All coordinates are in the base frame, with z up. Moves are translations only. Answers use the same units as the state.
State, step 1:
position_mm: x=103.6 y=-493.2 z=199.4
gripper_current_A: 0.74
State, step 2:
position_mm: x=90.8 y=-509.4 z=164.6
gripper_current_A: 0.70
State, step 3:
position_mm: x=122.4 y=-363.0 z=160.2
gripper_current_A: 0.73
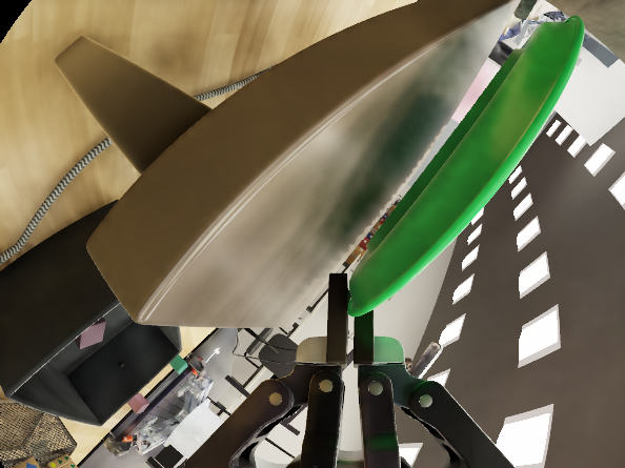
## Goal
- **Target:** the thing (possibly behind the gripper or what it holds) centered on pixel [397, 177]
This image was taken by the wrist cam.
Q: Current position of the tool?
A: x=122.4 y=-363.0 z=160.2
